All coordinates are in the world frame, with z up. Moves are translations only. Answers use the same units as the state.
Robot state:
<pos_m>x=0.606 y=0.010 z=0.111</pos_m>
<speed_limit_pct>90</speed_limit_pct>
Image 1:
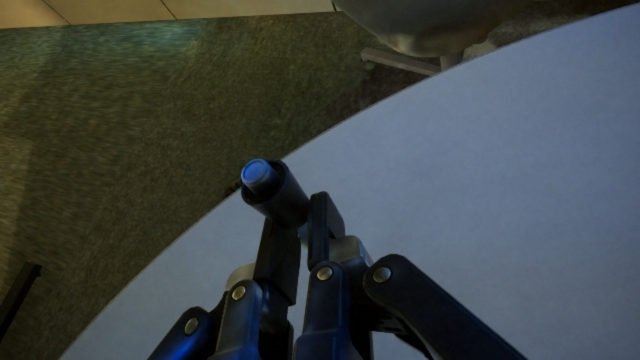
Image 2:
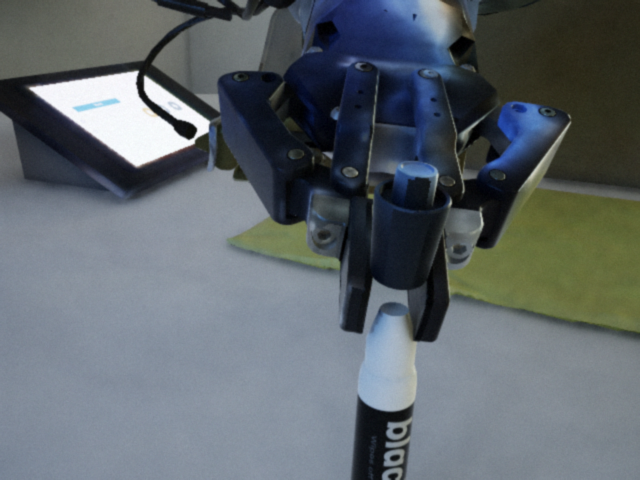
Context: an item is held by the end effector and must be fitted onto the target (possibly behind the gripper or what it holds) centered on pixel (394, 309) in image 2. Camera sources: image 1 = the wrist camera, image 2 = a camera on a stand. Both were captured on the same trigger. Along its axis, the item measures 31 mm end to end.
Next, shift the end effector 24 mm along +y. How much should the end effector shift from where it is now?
x=0.000 y=0.024 z=0.000
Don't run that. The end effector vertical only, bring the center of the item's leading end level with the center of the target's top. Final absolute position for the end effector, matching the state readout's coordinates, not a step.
x=0.606 y=0.010 z=0.099
